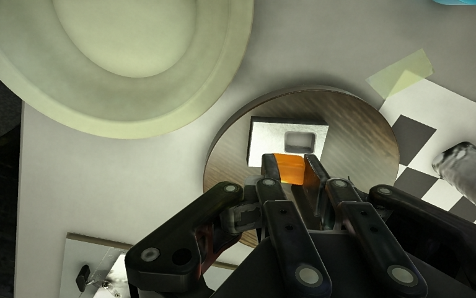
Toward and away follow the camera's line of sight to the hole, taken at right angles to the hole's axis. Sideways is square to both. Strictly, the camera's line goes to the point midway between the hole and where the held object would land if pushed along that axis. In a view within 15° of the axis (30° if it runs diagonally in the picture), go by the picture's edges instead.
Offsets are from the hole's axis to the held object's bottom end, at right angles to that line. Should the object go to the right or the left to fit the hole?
It should go to the right.

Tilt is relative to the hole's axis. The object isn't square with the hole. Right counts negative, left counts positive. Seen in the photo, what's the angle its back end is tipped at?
9°

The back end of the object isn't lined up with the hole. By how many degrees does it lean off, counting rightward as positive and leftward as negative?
-9°

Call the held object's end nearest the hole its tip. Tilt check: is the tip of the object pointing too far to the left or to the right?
right

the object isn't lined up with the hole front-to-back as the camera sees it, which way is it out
forward, toward the camera

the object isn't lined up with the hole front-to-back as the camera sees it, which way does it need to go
back, away from the camera
